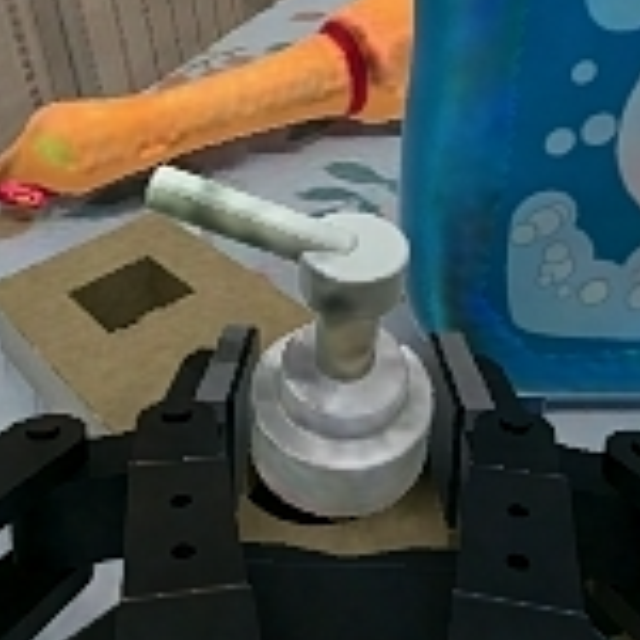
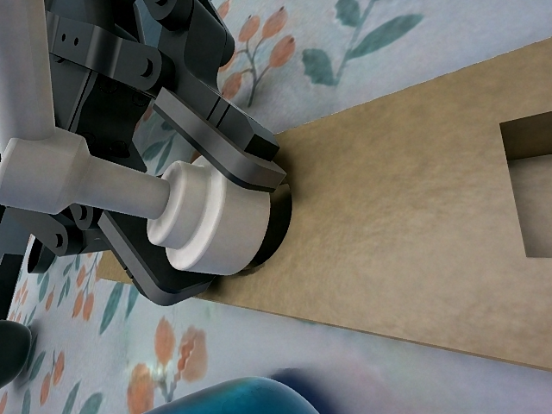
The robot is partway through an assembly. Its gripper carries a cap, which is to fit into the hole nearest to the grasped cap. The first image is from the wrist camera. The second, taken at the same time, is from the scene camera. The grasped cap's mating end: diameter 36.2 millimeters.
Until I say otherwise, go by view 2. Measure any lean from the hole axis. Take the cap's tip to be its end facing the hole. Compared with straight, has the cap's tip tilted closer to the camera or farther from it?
Closer to the camera.
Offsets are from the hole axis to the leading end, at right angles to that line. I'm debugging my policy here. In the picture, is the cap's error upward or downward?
Downward
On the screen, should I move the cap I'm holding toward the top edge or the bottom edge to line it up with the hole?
top
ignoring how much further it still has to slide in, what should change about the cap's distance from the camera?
make it closer
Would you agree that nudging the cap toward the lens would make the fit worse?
No
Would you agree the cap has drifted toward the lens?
No
